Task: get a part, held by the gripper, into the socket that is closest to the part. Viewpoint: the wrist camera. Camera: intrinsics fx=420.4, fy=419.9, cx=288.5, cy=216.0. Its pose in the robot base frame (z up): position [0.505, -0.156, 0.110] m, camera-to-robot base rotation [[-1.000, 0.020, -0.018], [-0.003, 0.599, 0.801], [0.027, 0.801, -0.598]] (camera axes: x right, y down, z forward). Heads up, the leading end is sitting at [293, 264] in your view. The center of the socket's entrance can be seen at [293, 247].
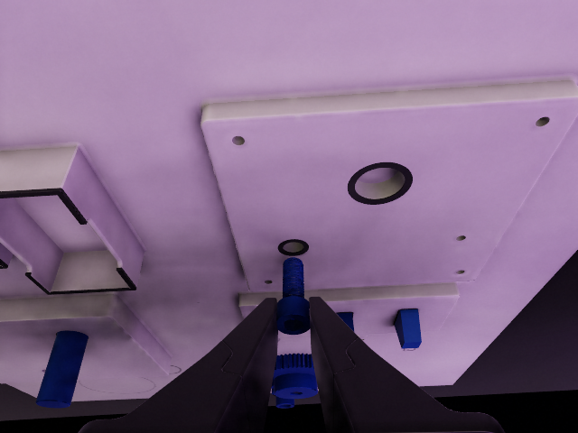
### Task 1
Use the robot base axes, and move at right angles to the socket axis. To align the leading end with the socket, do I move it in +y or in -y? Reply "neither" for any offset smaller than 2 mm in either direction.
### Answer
+y
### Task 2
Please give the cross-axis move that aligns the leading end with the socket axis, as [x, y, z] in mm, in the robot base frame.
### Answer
[-0.4, 3.5, 0.0]
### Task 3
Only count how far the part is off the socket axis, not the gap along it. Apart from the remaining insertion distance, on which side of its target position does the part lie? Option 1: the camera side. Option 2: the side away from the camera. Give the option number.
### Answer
1
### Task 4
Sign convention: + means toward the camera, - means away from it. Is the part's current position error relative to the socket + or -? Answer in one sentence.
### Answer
The error is +.
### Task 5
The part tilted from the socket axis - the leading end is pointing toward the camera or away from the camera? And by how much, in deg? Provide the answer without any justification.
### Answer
Away, 11.7 deg
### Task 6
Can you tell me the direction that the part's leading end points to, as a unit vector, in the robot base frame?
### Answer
[-0.03, 0.20, -0.98]
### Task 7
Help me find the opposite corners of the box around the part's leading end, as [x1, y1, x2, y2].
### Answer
[282, 257, 303, 271]
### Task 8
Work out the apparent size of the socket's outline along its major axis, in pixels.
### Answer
21 px
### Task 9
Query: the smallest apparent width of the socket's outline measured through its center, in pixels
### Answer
11 px
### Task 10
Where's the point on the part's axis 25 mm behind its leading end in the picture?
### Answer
[293, 317]
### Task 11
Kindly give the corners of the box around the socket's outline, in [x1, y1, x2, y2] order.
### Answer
[282, 242, 303, 253]
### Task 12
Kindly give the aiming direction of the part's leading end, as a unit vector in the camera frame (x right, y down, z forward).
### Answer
[0.00, -0.66, 0.75]
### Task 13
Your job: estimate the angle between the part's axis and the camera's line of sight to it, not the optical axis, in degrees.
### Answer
48.1 deg
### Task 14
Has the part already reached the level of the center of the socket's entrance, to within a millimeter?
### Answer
No
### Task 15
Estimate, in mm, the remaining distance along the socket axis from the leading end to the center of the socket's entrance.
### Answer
9.9 mm
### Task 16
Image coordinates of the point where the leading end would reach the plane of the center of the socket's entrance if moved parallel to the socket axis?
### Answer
[292, 243]
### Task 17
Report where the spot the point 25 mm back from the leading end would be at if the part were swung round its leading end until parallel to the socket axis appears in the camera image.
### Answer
[295, 324]
